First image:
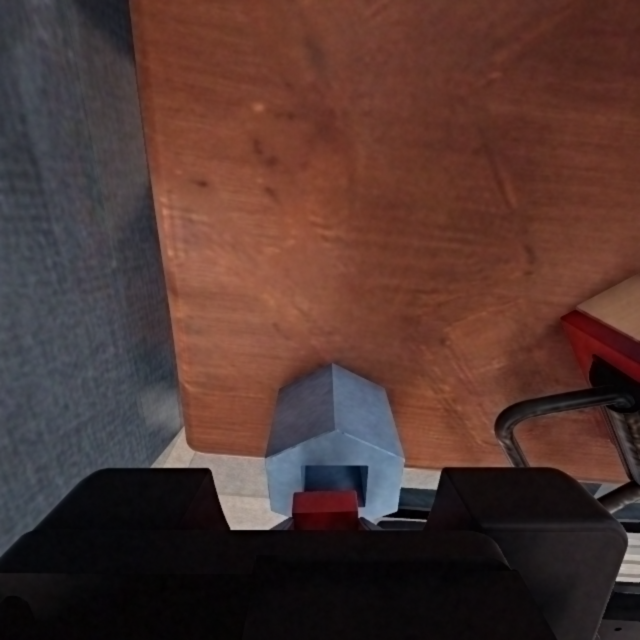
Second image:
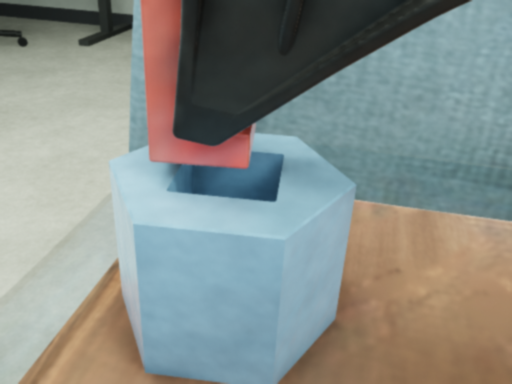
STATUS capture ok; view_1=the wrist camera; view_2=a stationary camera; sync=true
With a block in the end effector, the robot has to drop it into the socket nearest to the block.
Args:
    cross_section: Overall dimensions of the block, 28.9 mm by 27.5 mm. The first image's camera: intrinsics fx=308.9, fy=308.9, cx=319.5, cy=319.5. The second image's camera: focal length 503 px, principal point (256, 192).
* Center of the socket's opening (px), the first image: (334, 487)
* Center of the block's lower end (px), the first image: (326, 509)
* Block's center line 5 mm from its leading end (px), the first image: (326, 520)
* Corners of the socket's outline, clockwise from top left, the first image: (300, 465), (368, 465), (365, 507), (302, 507)
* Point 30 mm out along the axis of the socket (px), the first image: (336, 556)
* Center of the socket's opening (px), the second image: (230, 171)
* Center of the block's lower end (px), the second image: (206, 145)
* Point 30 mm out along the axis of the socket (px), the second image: (232, 70)
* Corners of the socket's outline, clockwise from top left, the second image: (192, 145), (284, 154), (276, 202), (165, 191)
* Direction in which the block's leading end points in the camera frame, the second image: [-0.05, 0.88, 0.48]
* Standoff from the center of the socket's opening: 5.8 mm
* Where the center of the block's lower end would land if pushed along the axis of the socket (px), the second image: (206, 163)
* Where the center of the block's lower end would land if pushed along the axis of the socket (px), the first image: (326, 498)
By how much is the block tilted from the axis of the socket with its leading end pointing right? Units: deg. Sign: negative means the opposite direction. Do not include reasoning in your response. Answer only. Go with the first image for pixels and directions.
-0.1
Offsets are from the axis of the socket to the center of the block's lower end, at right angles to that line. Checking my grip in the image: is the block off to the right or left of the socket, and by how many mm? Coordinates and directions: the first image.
Left, 4.1 mm
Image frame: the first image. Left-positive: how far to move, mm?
-4.1 mm
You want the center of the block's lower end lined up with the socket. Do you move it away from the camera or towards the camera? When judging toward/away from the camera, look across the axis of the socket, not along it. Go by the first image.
Towards
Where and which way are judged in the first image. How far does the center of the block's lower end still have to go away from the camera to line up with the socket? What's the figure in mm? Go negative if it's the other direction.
-7.9
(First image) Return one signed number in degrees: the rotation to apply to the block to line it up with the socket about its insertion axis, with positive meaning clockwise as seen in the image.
2.9
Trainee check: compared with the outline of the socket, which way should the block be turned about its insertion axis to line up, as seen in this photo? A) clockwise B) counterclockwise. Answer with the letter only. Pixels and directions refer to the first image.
A
